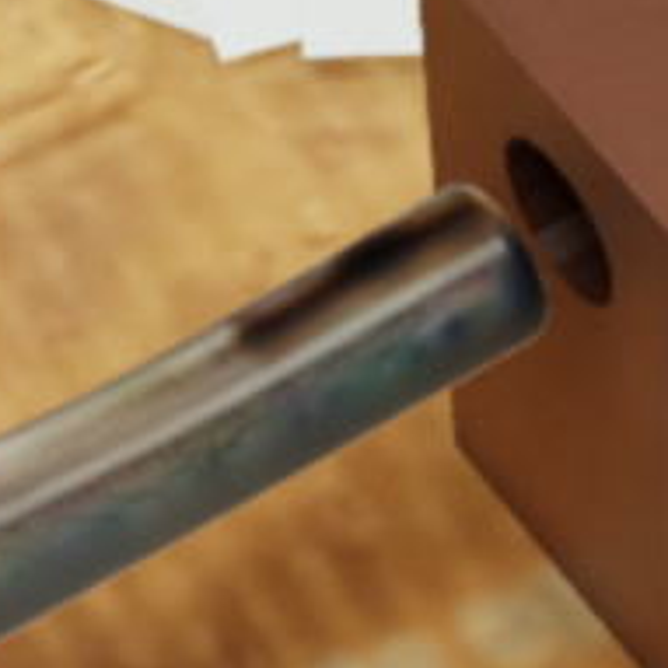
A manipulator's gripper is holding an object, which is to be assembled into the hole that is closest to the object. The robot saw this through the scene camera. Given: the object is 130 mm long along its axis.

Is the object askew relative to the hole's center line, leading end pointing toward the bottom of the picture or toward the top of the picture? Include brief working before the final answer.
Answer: Leading end at (521, 248)
30 mm back along its center line: (191, 419)
If it were straight, that would be at (203, 434)
The difference has a component of 18.7 px toward the top of the picture
At about 12.81 px/mm, that's 18.7 / 12.81 = 1.5 mm
Its tail end leans asin(1.5 / 30) = 3° that way, so its leading end points toward the bottom of the picture
Answer: Down
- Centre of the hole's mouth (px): (558, 222)
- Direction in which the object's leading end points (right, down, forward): [0.87, -0.44, 0.20]
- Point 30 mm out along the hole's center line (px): (242, 407)
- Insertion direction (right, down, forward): [0.84, -0.48, 0.25]
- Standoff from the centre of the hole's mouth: 3.7 mm
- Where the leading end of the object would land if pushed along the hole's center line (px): (559, 226)
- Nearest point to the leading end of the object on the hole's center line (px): (520, 244)
